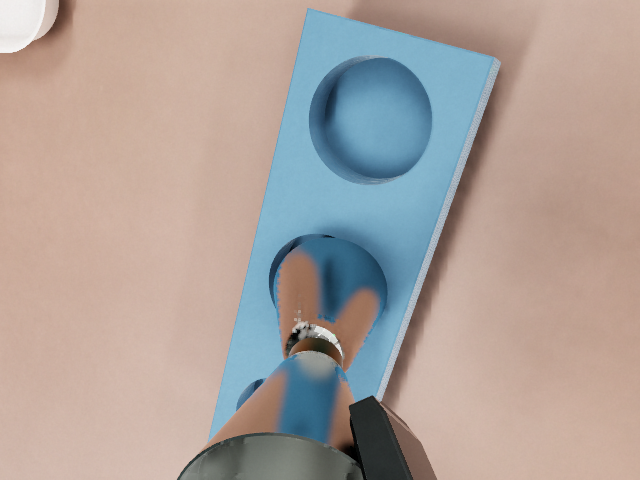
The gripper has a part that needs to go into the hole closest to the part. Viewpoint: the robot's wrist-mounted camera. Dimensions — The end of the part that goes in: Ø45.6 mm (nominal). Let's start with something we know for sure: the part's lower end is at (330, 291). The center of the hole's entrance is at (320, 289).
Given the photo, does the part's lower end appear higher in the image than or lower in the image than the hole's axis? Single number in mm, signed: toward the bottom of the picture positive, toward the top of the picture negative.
-2.7

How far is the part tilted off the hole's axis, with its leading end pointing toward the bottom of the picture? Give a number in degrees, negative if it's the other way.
-4

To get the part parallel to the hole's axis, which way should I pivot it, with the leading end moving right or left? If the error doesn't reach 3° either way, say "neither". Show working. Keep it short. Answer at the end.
Leading end at (330, 291)
50 mm back along its center line: (316, 356)
If it were straight, that would be at (277, 342)
The difference has a component of 37.0 px right
At about 2.95 px/mm, that's 37.0 / 2.95 = 12.5 mm
Its rear end leans asin(12.5 / 50) = 14° that way, so its leading end points left
Answer: right
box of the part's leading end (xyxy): [274, 237, 387, 341]
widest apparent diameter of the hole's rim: 115 px
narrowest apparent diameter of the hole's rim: 100 px
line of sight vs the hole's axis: 28°
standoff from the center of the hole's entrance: 7.8 mm
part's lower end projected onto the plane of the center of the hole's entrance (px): (336, 285)
